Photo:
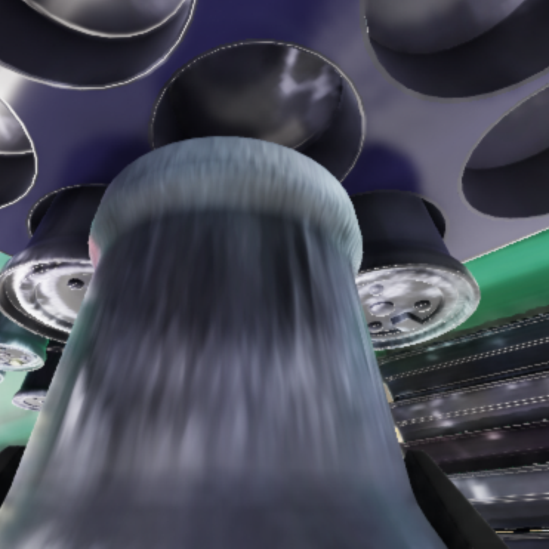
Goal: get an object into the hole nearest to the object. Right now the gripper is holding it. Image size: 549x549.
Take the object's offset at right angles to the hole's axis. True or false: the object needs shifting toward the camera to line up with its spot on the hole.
True

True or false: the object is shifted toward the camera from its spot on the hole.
False

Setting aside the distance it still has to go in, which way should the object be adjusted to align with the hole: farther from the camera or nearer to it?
Nearer

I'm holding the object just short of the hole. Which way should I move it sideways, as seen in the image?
Right.

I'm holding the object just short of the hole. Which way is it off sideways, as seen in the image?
Left.

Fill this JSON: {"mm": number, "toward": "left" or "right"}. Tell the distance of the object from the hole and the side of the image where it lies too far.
{"mm": 8, "toward": "left"}
